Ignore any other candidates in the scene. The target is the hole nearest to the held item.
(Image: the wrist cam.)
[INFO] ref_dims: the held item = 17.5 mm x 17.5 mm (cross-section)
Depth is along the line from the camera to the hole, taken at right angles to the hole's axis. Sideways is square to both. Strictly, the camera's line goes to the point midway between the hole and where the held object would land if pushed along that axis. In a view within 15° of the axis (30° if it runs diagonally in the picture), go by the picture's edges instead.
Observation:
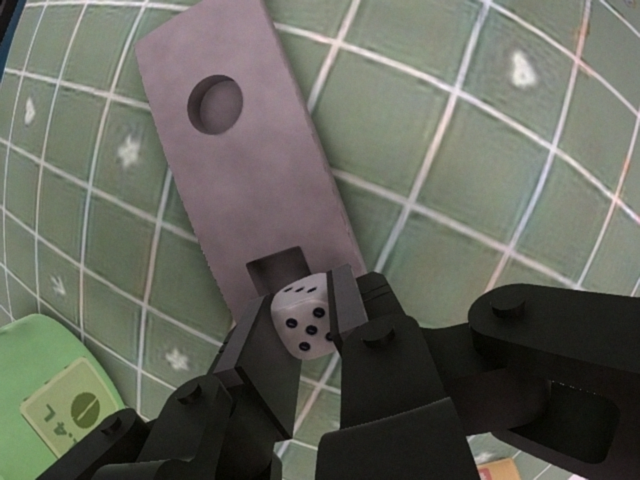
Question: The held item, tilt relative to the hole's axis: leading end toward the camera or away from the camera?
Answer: Away
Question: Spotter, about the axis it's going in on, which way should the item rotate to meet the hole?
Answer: Clockwise
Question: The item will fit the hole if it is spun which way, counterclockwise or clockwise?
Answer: clockwise
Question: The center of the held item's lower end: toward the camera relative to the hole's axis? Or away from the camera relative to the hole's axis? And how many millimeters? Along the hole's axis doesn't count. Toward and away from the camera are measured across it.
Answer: Toward, 6.9 mm
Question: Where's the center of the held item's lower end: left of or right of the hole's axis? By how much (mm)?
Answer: Right, 12.0 mm
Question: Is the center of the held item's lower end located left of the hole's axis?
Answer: No
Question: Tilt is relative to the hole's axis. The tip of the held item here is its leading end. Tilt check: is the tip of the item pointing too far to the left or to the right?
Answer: left
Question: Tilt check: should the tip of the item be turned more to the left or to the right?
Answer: right
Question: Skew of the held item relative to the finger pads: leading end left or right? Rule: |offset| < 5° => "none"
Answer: none
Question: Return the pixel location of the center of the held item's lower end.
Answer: [313, 302]
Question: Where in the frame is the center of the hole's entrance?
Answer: [283, 282]
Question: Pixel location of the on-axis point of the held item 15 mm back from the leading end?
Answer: [311, 326]
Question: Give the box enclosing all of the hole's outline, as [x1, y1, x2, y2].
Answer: [244, 244, 322, 315]
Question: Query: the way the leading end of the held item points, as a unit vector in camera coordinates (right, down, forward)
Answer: [0.01, -0.23, 0.97]
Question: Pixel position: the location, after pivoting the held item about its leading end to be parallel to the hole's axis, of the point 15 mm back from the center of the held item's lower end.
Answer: [305, 327]
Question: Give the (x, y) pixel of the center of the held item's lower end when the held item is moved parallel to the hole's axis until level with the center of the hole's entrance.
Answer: [320, 280]
